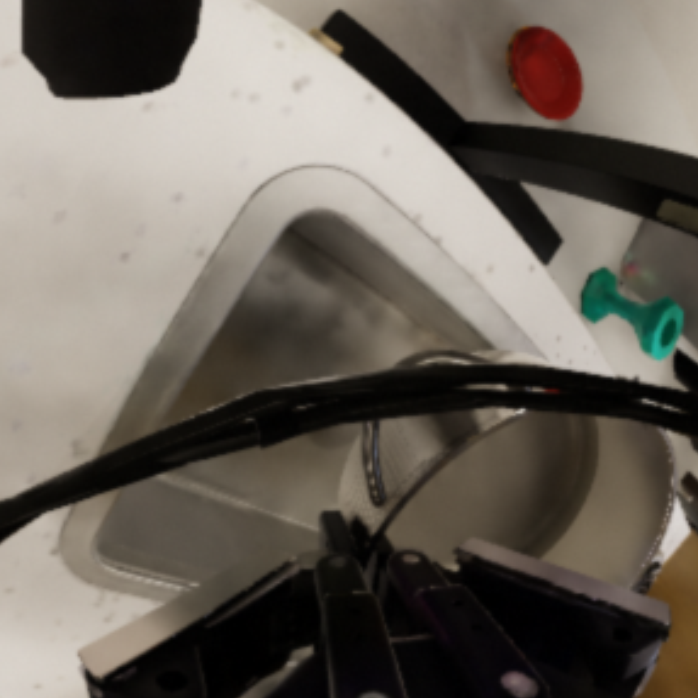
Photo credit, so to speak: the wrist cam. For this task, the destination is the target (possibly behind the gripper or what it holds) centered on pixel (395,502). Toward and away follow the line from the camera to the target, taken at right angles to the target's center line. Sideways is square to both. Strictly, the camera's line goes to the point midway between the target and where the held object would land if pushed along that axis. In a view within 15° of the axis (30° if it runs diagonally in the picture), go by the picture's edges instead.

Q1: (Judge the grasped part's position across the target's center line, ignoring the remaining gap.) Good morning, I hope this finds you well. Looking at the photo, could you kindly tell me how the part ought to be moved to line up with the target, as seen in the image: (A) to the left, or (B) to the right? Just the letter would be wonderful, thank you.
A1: A
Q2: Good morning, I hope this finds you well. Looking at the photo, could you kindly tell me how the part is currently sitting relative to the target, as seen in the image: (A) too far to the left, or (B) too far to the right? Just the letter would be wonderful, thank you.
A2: B
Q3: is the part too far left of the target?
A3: no
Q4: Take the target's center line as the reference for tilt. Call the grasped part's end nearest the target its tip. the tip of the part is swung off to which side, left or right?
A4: right
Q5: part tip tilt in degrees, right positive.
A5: 5
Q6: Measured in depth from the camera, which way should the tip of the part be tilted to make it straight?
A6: Toward the camera
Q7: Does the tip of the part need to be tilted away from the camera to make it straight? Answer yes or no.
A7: no
